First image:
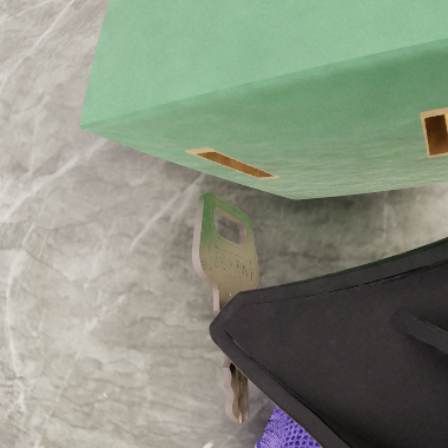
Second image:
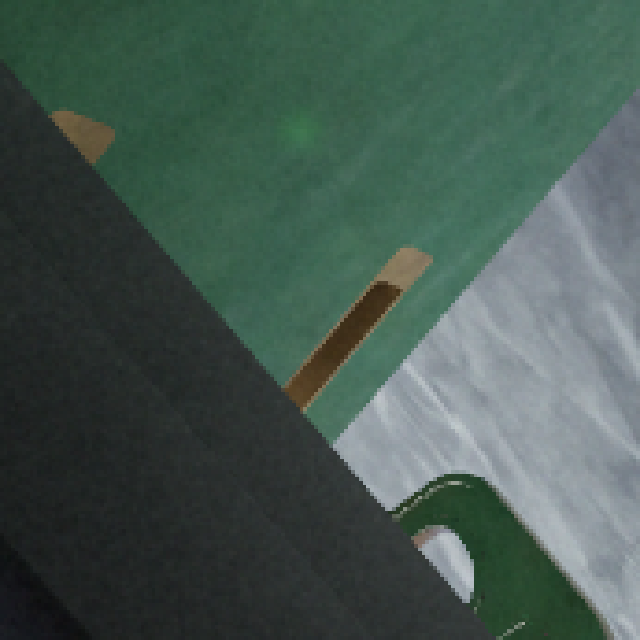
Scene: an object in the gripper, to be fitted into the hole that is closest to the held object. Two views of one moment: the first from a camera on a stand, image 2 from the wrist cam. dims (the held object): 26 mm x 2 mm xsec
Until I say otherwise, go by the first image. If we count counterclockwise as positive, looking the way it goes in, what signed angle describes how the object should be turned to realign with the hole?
2°
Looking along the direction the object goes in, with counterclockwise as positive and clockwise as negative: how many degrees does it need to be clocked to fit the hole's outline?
2°
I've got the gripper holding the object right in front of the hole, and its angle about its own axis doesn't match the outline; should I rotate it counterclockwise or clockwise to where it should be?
Rotate it 2° counterclockwise.
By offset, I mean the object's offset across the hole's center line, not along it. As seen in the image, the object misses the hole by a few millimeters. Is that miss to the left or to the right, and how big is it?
To the left, 2.8 mm
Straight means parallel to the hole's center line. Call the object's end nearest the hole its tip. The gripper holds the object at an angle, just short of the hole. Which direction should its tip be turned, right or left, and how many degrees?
Right, 3 degrees
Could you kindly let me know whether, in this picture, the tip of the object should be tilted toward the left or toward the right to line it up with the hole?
The tip should be tilted toward the right.
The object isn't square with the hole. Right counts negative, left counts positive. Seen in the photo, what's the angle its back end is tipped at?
-3°
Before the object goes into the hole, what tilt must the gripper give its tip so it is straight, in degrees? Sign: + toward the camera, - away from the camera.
+17°
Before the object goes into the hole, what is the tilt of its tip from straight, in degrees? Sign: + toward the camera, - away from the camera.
-17°
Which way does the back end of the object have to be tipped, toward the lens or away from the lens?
Away from the lens
